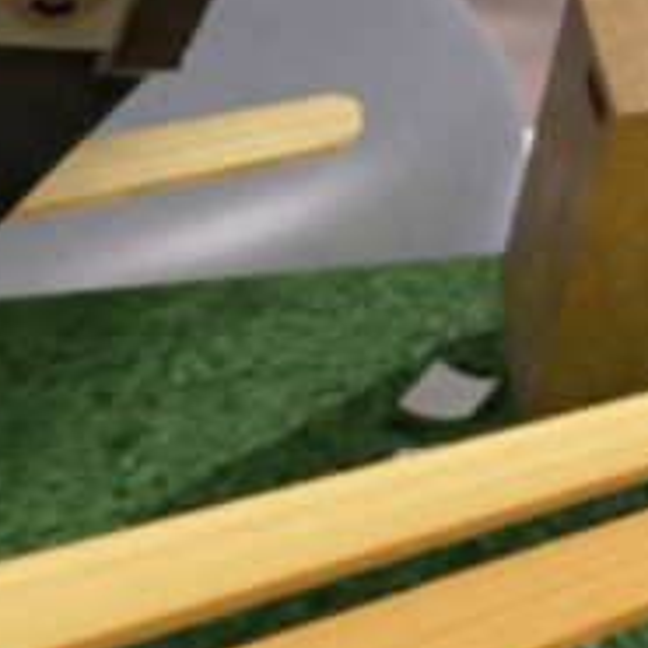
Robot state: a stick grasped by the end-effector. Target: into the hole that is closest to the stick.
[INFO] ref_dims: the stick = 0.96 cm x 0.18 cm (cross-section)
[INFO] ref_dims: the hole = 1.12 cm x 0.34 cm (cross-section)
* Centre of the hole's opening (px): (594, 93)
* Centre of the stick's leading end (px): (361, 118)
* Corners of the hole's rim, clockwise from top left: (590, 58), (605, 109), (599, 130), (585, 77)
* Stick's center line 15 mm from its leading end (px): (200, 150)
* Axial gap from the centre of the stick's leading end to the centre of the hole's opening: 0.027 m
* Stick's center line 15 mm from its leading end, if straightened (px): (199, 131)
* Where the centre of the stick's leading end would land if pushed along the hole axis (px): (590, 99)
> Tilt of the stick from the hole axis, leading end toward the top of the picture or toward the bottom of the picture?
Up
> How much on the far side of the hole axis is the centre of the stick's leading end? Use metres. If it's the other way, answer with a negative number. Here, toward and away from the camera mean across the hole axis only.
0.002
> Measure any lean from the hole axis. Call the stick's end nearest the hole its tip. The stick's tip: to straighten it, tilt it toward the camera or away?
Away, by 8°.
